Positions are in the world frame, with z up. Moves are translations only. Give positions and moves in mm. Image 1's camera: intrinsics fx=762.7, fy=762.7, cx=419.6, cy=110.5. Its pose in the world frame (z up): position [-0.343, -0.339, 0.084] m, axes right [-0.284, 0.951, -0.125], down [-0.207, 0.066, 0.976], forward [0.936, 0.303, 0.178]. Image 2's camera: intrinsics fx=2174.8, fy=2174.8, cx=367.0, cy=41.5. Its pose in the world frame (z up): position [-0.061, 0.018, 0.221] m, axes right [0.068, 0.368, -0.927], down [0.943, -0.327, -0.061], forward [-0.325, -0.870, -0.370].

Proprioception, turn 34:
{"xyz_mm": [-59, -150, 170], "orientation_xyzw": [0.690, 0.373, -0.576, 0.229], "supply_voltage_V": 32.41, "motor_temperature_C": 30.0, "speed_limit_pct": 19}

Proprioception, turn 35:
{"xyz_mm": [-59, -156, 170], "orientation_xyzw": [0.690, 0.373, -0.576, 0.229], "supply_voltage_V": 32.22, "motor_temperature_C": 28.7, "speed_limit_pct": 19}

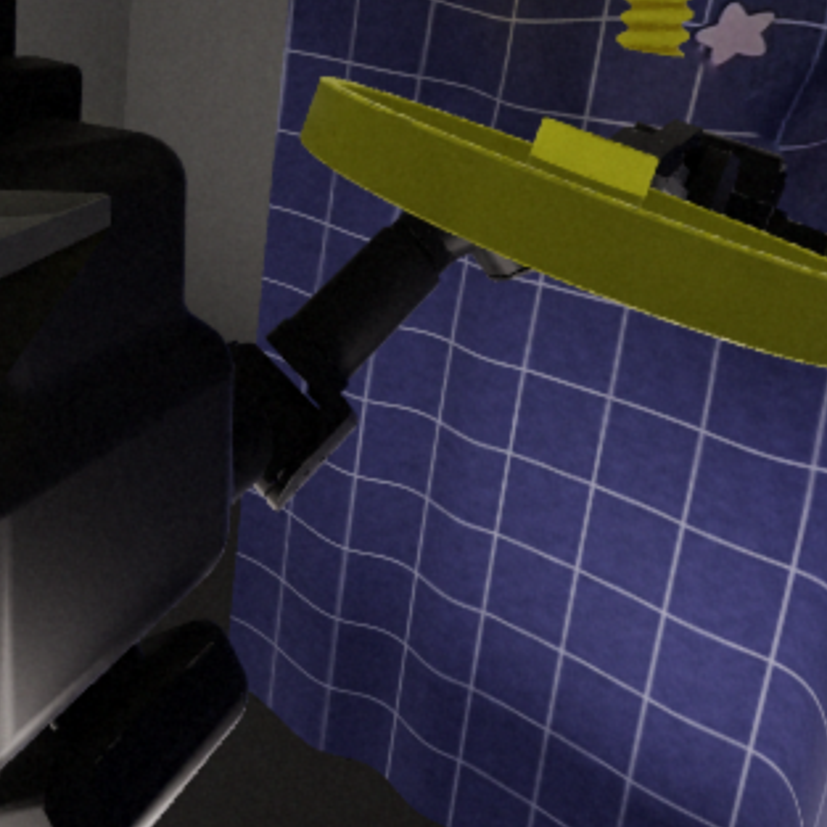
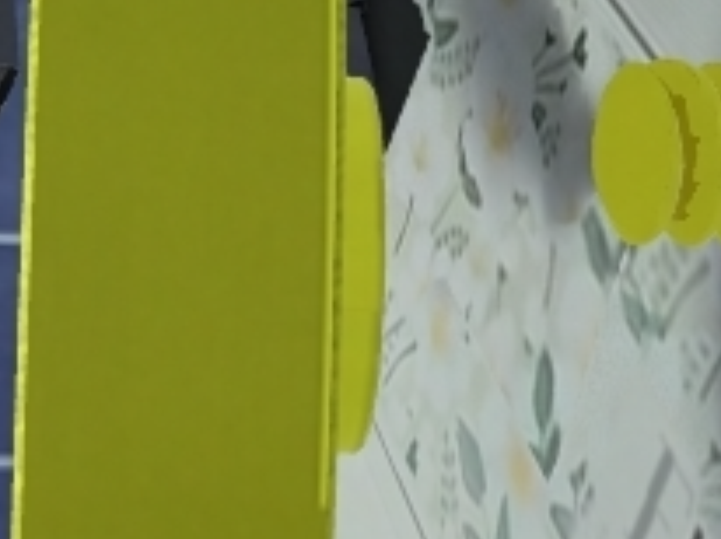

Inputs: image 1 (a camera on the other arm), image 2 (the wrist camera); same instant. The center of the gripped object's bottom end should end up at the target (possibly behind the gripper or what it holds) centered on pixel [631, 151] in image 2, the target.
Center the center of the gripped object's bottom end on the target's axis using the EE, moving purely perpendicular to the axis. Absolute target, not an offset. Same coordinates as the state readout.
[-72, -150, 170]
